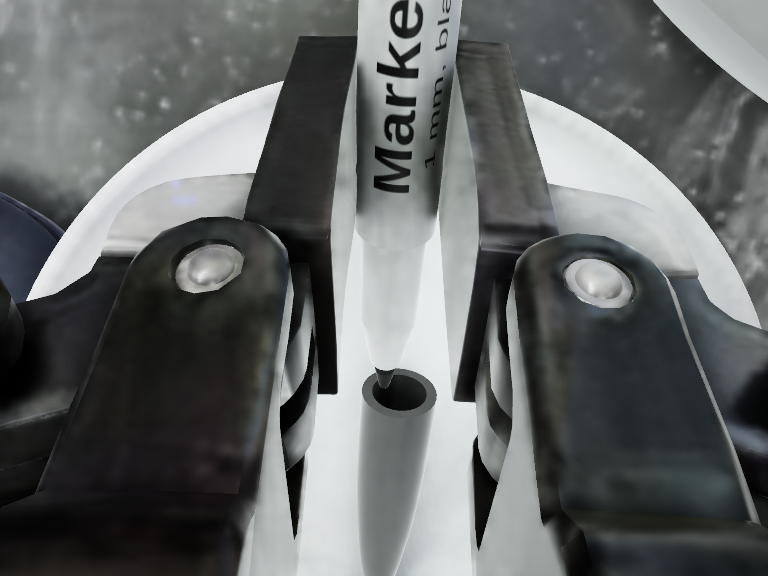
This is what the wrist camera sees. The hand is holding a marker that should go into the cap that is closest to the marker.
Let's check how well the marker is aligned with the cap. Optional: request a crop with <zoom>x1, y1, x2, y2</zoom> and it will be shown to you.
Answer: <zoom>250, 200, 520, 470</zoom>
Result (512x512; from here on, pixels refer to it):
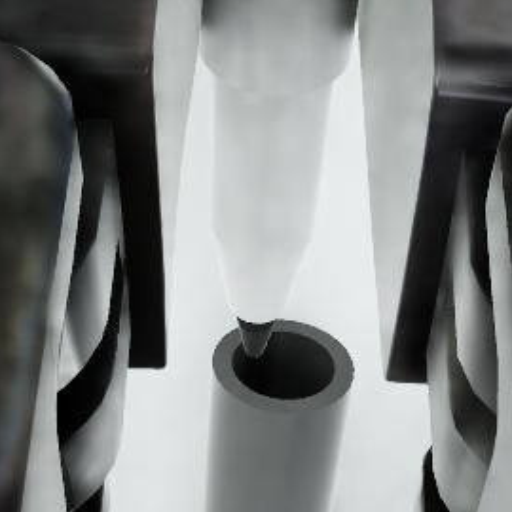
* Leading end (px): (253, 353)
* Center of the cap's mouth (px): (283, 364)
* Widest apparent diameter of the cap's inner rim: 104 px
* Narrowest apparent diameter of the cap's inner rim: 68 px
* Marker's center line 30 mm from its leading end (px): (271, 96)
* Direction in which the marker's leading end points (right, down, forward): [-0.04, 0.71, 0.70]
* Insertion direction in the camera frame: [-0.08, 0.84, 0.54]
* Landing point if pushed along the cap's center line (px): (250, 386)
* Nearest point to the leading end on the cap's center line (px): (287, 332)
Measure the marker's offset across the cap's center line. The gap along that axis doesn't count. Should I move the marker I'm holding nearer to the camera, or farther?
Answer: I should move it farther.
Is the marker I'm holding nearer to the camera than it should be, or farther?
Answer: It's nearer than it should be.
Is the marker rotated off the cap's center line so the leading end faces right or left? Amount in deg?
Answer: Right, 1°
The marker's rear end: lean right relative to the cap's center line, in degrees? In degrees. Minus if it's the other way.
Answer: -1
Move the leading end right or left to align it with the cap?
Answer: Right
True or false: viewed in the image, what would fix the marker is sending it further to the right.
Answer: True
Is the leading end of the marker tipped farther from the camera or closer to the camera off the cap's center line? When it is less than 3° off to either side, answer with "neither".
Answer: Farther
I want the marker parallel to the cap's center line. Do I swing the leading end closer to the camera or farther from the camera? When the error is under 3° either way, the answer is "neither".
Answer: Closer
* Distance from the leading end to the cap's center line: 4 mm
